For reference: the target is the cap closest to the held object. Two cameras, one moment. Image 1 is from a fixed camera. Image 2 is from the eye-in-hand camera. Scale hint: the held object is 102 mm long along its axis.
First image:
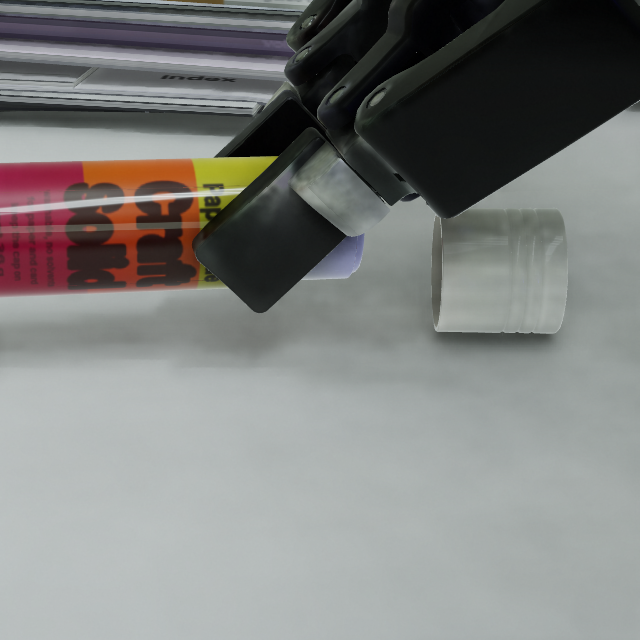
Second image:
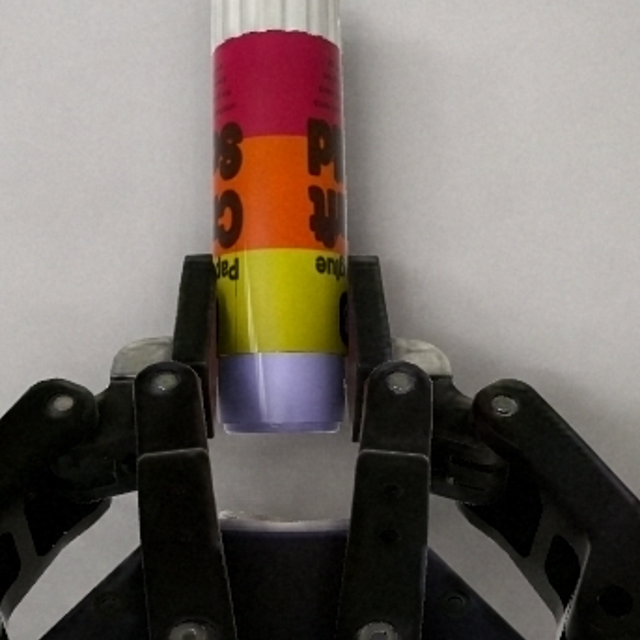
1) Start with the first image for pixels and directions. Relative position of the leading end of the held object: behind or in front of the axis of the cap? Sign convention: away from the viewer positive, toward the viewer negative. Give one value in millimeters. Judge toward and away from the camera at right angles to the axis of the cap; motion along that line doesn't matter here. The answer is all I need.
-8.3

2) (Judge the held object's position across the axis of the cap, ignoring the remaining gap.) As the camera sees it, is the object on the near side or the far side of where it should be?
the near side

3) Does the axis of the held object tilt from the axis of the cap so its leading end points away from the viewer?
yes

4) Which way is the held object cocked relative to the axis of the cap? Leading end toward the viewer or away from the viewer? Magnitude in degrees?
away, 11 degrees

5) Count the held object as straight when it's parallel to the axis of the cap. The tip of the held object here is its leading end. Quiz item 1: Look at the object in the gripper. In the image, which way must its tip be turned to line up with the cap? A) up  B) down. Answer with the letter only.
B
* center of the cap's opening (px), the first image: (436,269)
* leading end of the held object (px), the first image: (353,219)
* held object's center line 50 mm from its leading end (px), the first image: (132,226)
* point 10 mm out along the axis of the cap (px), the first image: (393,269)
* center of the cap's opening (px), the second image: (283,522)
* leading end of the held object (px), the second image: (282,432)
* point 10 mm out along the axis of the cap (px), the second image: (291,479)
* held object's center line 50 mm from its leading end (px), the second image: (279,201)
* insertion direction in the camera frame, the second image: [-0.18, 0.98, -0.13]
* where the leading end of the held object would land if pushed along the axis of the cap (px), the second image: (265,524)
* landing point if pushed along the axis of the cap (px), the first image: (440,219)
